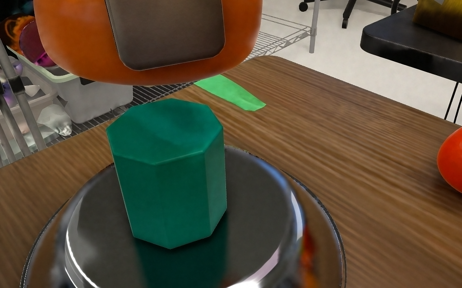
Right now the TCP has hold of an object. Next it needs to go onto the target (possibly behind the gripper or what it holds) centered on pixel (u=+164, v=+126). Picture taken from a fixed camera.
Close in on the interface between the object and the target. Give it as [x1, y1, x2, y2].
[20, 0, 300, 280]
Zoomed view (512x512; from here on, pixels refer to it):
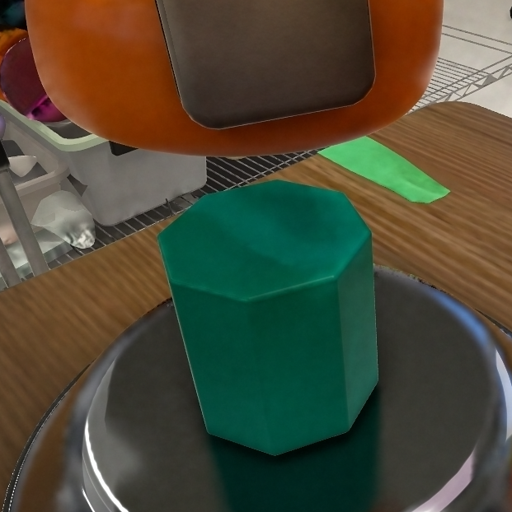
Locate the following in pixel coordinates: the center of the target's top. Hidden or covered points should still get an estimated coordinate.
(264,232)
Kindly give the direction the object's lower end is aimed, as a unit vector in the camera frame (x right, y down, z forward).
[0.01, 0.86, 0.52]
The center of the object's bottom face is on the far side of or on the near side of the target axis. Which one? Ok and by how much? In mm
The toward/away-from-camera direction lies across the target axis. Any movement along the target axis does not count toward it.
4.3 mm to the near side
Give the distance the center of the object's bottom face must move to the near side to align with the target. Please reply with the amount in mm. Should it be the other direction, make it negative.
-4.3
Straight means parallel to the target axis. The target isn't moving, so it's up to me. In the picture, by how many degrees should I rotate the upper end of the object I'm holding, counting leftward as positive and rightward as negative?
2°
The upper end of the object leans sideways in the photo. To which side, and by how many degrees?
Right, 2°
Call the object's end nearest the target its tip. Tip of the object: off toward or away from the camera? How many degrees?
Toward, 5°
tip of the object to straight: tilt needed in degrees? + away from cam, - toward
+5°
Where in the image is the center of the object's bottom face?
(252,97)
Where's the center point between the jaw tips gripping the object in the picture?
(250,71)
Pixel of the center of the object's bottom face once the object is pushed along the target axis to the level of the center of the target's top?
(273,243)
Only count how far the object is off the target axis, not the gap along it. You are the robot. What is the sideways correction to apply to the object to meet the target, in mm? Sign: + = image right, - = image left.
-1.4 mm
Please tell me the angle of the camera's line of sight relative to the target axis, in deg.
57
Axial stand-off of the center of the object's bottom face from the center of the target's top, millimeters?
28.4 mm
